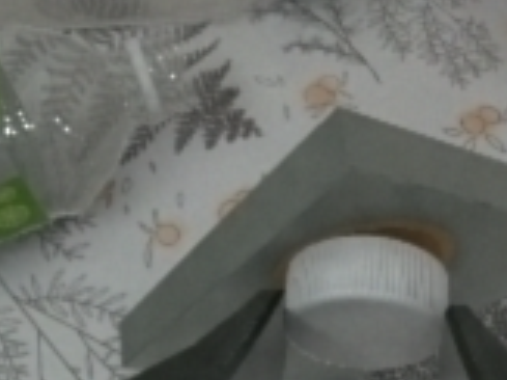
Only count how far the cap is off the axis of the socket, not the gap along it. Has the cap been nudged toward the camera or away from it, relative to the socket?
Toward it
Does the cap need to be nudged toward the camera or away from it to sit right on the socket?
Away from it
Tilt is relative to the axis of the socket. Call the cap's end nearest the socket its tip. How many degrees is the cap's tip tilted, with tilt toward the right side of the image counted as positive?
12.6°
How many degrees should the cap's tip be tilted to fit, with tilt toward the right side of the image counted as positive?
-12.6°
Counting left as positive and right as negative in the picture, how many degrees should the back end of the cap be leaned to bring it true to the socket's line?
-12.6°
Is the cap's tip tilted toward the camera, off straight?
No.
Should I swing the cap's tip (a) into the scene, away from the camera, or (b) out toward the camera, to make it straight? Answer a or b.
b
